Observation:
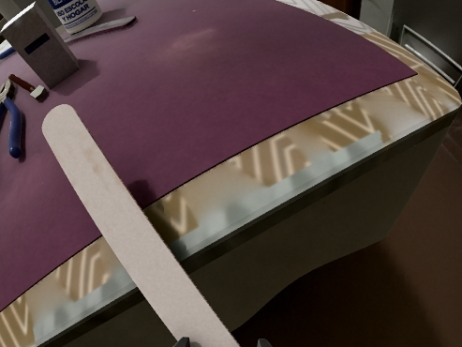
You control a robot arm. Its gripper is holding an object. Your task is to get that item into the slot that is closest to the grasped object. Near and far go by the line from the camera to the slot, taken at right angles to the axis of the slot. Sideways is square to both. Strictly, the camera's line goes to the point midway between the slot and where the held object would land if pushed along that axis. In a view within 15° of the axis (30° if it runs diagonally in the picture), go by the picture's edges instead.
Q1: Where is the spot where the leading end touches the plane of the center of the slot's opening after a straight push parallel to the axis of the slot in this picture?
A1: [50, 34]
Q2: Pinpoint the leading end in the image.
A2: [53, 111]
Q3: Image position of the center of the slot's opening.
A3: [36, 43]
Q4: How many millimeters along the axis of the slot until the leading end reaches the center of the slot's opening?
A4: Can't tell exactly from this far: probably 136 to 167 mm. A closer look would settle it.
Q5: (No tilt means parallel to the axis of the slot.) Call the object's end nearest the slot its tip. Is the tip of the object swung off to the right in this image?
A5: No.
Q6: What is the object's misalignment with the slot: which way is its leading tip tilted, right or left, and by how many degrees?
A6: Left, 18 degrees
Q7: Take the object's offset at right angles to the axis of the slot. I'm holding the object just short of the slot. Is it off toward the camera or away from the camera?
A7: It's off toward the camera.
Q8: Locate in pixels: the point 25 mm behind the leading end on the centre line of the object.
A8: [71, 143]
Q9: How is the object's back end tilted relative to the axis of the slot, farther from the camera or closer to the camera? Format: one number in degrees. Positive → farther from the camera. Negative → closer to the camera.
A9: 13
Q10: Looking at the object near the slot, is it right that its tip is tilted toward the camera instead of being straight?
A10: Yes
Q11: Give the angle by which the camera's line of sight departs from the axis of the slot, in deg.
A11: 17
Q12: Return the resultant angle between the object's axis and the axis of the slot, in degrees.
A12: 22
